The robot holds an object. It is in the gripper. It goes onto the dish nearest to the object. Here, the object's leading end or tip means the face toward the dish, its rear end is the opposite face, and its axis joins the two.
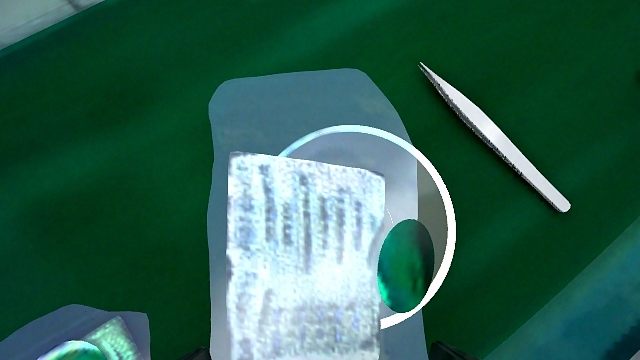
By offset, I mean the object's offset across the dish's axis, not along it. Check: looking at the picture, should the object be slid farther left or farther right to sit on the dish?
Farther right
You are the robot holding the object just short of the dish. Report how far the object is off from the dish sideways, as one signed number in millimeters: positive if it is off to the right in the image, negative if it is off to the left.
-12 mm
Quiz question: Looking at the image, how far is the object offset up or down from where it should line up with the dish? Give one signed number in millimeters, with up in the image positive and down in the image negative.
-2 mm
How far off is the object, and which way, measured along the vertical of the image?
2 mm toward the bottom
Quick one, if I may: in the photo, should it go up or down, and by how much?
Up, 2 mm
